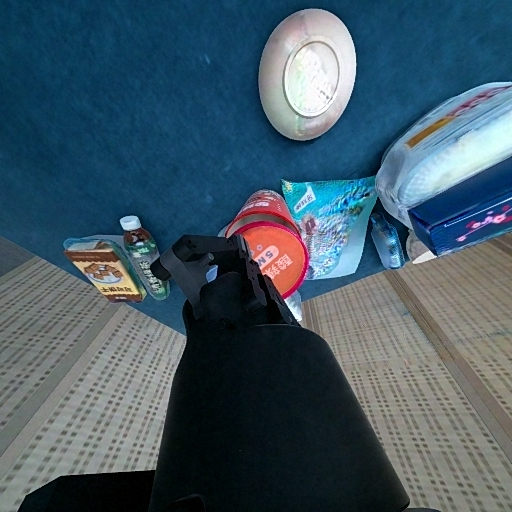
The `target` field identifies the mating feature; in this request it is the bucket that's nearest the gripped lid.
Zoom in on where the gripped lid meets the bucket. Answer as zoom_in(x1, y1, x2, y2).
zoom_in(200, 180, 360, 340)
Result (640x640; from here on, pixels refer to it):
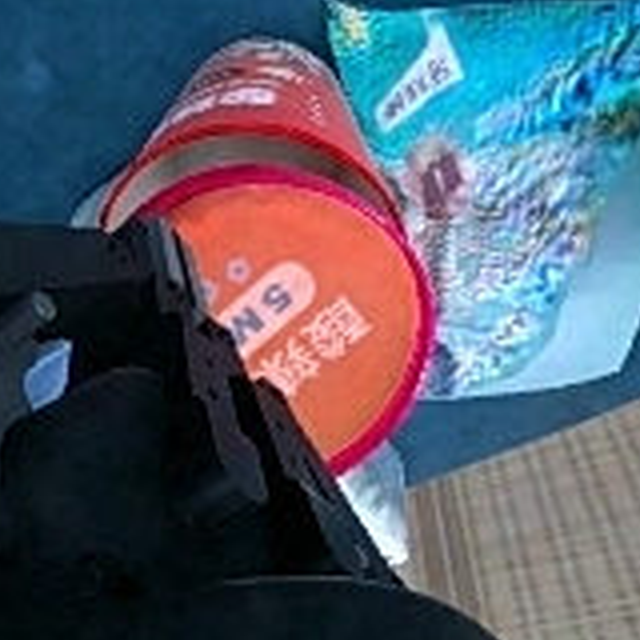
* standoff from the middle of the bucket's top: 0.0231 m

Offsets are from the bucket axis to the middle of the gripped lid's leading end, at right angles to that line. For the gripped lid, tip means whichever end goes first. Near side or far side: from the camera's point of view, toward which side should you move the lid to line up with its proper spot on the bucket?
Near side

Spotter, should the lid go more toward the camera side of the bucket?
Yes
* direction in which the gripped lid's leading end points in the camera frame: [-0.27, -0.46, 0.85]
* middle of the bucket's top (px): [249, 275]

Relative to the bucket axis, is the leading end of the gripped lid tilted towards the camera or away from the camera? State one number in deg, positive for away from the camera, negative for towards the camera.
11
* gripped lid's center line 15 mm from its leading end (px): [267, 359]

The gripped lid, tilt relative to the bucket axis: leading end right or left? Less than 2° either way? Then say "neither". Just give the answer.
left

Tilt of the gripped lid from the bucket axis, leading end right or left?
left
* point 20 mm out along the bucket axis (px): [245, 311]
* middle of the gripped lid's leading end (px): [253, 336]
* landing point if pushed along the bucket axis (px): [256, 293]
